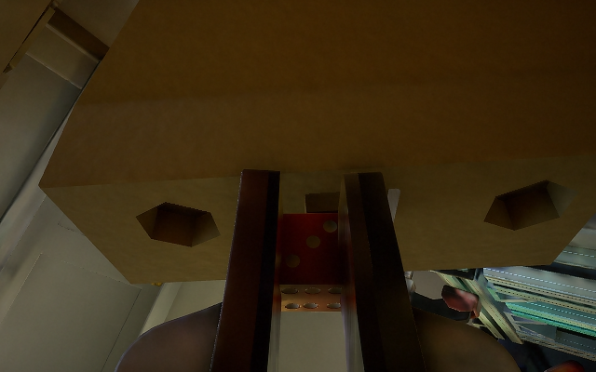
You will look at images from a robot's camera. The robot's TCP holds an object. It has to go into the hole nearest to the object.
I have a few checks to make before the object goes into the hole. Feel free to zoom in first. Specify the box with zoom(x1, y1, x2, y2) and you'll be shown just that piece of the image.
zoom(160, 60, 470, 370)
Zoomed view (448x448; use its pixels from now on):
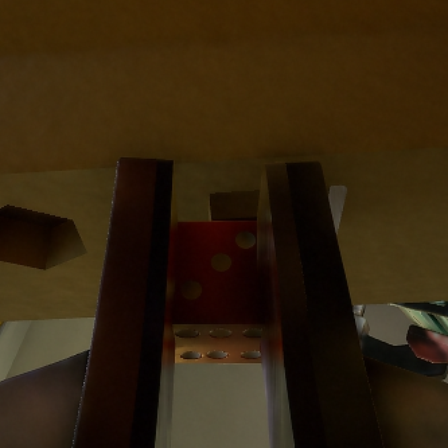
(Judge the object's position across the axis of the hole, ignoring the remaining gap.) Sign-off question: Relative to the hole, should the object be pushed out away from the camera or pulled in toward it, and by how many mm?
Out away from the camera, 8.2 mm
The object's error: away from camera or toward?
Toward the camera.
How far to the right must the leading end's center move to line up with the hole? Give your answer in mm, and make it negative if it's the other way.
8.6
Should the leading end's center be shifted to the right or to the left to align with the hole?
Right
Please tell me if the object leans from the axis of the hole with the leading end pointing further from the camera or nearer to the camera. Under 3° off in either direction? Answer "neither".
neither
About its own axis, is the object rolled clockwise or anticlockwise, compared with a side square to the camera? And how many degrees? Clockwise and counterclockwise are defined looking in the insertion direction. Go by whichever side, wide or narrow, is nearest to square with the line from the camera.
Anticlockwise, 1°
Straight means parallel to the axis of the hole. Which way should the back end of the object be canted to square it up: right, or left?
It should be canted right.
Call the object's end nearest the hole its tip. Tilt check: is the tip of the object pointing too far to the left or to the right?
right
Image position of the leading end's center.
(217, 246)
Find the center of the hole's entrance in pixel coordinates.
(274, 226)
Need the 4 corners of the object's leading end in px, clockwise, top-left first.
(159, 218), (273, 218), (267, 270), (168, 270)
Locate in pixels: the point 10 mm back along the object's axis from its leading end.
(217, 312)
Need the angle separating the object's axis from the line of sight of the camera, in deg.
59°
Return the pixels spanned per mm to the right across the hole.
6.4
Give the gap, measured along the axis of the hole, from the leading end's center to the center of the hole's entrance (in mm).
7.9 mm
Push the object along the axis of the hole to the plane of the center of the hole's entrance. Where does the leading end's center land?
(215, 200)
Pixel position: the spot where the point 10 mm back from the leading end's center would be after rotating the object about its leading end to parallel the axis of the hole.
(219, 312)
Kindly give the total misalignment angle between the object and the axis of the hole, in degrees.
2°
